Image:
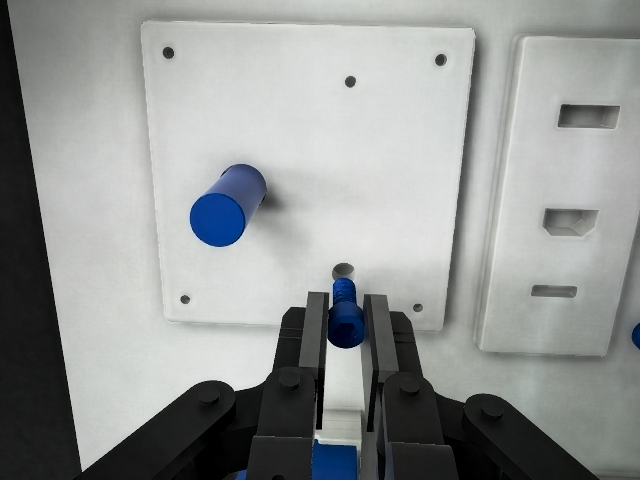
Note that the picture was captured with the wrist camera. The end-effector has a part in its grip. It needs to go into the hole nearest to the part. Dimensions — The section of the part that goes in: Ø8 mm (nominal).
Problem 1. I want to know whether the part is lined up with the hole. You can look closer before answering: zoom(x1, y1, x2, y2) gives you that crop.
zoom(280, 240, 380, 340)
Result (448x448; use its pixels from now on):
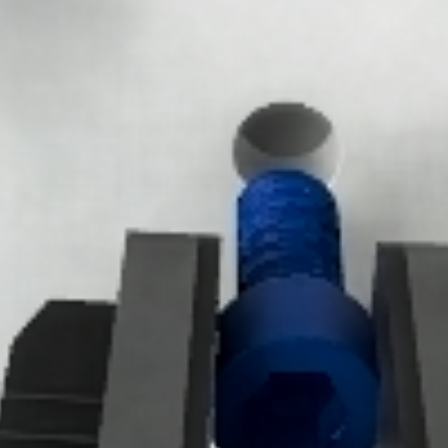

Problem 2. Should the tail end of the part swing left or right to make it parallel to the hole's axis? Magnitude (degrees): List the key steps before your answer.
Leading end at (287, 210)
20 mm back along its center line: (293, 348)
If it were straight, that would be at (289, 325)
The difference has a component of 3.7 px right
At about 13.98 px/mm, that's 3.7 / 13.98 = 0.3 mm
Its tail end leans asin(0.3 / 20) = 1° that way, so its leading end points left
Final answer: Left, 1°

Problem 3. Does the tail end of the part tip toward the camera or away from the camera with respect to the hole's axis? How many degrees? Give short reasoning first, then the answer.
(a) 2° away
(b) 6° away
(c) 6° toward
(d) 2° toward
If it were straight, the part would be seen about 24° from end-on
It's seen about 30° from end-on
Its tail end leans 30 - 24 = 6° away from the camera, so its leading end points toward the camera
Final answer: b

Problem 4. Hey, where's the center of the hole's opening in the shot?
(286, 152)

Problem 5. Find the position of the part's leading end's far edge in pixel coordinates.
(287, 254)

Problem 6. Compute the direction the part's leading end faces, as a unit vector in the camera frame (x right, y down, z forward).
[0.02, -0.41, 0.91]

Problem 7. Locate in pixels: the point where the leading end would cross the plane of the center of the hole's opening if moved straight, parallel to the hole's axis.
(286, 152)
